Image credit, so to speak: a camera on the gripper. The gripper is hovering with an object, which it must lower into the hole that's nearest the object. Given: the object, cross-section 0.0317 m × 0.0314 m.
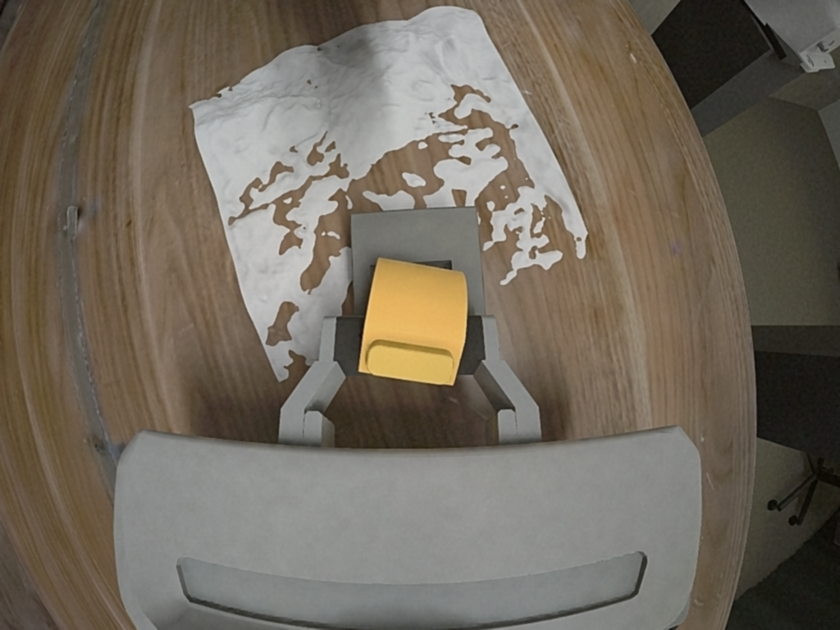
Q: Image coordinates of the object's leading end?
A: (413, 304)
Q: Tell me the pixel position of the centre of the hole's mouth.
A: (413, 302)
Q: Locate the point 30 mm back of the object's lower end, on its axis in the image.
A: (414, 338)
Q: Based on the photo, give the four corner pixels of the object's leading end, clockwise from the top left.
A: (378, 257), (462, 271), (445, 346), (366, 334)
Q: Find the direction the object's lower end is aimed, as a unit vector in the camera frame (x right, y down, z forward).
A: [-0.03, -0.37, 0.93]
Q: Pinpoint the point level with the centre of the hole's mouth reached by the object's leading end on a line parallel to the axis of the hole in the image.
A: (413, 305)
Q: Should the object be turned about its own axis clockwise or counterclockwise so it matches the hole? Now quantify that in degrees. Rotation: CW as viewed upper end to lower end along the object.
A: Counterclockwise, 14°
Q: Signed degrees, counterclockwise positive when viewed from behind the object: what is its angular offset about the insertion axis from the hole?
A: -14
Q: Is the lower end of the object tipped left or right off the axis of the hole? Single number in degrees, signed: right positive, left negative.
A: -1
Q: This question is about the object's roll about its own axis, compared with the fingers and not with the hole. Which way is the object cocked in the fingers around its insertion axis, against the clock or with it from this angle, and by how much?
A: With the clock, 10°
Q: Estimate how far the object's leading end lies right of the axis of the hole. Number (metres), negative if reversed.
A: 0.0000
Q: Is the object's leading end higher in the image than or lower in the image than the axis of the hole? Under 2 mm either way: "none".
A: none
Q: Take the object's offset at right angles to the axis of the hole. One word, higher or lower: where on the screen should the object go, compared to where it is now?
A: higher
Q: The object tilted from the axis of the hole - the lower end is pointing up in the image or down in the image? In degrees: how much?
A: Up, 23°
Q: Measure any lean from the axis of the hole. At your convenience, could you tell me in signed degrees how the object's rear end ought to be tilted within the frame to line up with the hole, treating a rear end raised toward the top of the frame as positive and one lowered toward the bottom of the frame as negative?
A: +23°
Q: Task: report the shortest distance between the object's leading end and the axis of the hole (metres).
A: 0.0009 m
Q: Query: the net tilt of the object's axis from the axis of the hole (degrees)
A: 23°
